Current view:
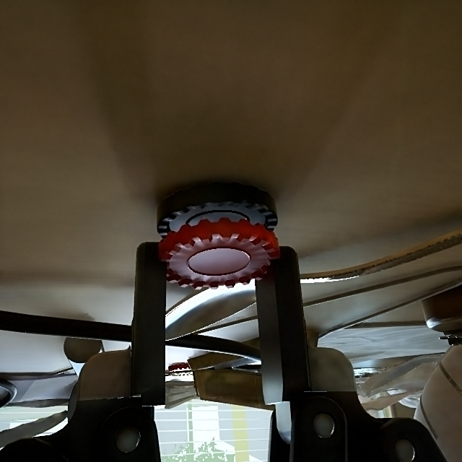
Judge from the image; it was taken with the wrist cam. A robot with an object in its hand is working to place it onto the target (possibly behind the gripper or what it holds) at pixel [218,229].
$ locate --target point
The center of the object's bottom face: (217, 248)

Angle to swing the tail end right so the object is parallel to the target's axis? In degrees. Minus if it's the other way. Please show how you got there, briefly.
Leading end at (217, 248)
10 mm back along its center line: (220, 283)
If it were straight, that would be at (220, 284)
The difference has a component of 0.4 px right
At about 3.94 px/mm, that's 0.4 / 3.94 = 0.1 mm
Its tail end leans asin(0.1 / 10) = 1° that way, so its leading end points left
=> -1

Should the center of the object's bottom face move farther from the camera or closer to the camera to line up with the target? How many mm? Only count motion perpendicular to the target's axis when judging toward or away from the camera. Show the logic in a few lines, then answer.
Leading end at (217, 248), target at (218, 229)
Gap along the axis ≈ 4.7 mm
Pushed straight on, it lands at (216, 232)
Its miss has a component of 2.6 px farther from the camera
Scale that way ≈ 1.46 px/mm
Offset = 2.6 / 1.46 = 1.8 mm
=> 1.8 mm closer

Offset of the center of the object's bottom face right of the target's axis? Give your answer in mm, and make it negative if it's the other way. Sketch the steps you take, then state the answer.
Leading end at (217, 248), target at (218, 229)
Gap along the axis ≈ 4.7 mm
Pushed straight on, it lands at (216, 232)
Its miss has a component of 1.5 px left
Scale that way ≈ 3.76 px/mm
Offset = 1.5 / 3.76 = 0.4 mm
=> -0.4

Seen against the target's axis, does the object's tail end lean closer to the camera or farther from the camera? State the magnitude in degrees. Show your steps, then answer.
Leading end at (217, 248)
10 mm back along its center line: (220, 283)
If it were straight, that would be at (220, 284)
The difference has a component of 1.3 px closer to the camera
At about 1.09 px/mm, that's 1.3 / 1.09 = 1.2 mm
Its tail end leans asin(1.2 / 10) = 7° that way, so its leading end points farther from the camera
=> 7 deg closer
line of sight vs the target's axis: 67 deg
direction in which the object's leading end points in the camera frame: [-0.09, -0.87, 0.49]
